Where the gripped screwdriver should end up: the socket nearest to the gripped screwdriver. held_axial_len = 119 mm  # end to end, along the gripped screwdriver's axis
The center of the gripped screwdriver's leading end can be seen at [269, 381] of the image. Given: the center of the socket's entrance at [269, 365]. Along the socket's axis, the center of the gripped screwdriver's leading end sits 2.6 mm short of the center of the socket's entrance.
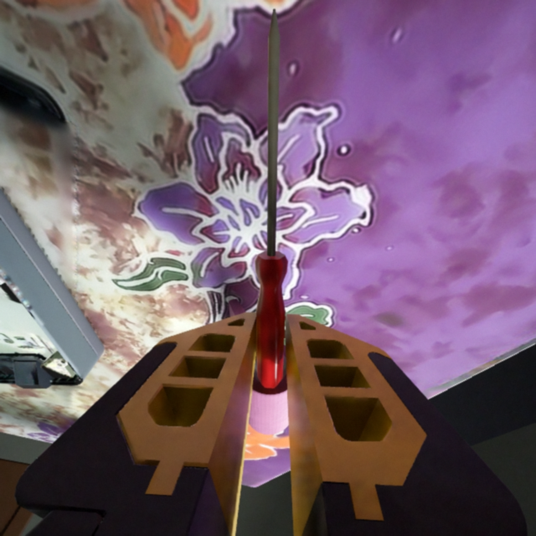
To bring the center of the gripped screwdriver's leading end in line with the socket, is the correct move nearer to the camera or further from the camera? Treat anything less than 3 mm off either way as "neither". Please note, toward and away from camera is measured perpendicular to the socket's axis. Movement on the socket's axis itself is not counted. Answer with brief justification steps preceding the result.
Leading end at [269, 381], socket at [269, 365]
Gap along the axis ≈ 2.6 mm
Pushed straight in, it lands at [269, 384]
Its miss has a component of 19.7 px nearer to the camera
Scale that way ≈ 2.08 px/mm
Offset = 19.7 / 2.08 = 9.5 mm
So: further

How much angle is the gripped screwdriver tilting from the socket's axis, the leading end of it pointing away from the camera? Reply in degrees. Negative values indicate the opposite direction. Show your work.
If it were straight, the gripped screwdriver would be seen about 29° from end-on
It's seen about 41° from end-on
Its rear end leans 41 - 29 = 12° further from the camera, so its leading end points nearer to the camera
So: -12
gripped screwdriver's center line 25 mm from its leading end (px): [270, 334]
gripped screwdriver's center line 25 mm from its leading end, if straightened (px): [270, 344]
